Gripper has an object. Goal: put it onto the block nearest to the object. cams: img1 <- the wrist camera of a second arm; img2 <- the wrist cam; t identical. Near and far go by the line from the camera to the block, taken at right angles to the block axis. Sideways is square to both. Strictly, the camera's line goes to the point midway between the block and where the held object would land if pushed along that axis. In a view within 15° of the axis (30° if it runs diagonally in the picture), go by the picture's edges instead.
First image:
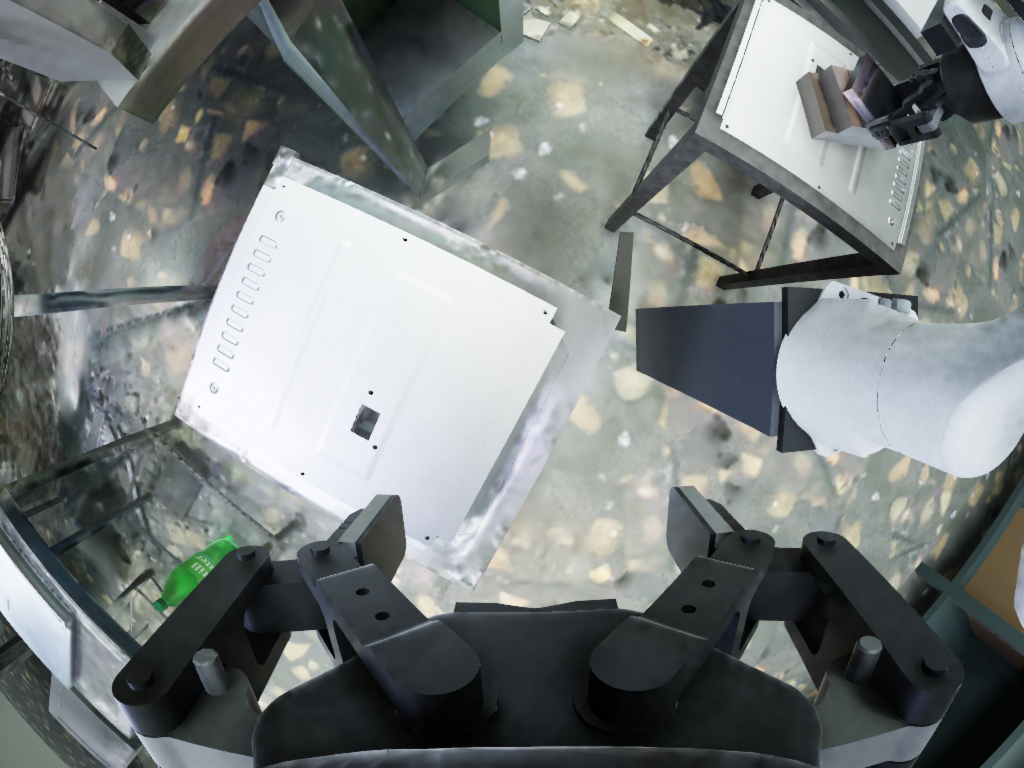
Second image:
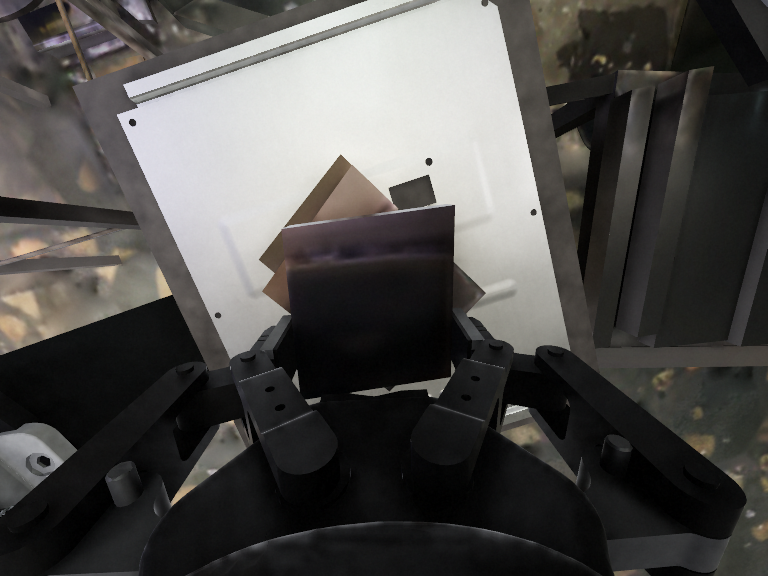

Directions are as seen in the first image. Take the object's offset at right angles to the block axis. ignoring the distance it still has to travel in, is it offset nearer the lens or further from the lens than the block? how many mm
further from the lens, 0.9 mm
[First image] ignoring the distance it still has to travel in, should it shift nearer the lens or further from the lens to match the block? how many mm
nearer the lens, 0.9 mm
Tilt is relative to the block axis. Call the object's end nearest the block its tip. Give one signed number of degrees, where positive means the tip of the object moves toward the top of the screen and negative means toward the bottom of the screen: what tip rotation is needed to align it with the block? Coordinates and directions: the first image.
-5
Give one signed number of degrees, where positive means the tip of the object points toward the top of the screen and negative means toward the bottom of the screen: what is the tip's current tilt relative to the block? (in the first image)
5
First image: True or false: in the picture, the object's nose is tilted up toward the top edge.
True
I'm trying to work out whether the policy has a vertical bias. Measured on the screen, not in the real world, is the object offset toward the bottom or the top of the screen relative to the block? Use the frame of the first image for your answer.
Bottom
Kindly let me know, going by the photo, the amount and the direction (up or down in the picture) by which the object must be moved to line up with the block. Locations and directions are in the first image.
Up, 4.8 mm
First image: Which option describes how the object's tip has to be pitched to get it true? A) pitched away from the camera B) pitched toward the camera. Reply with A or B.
A
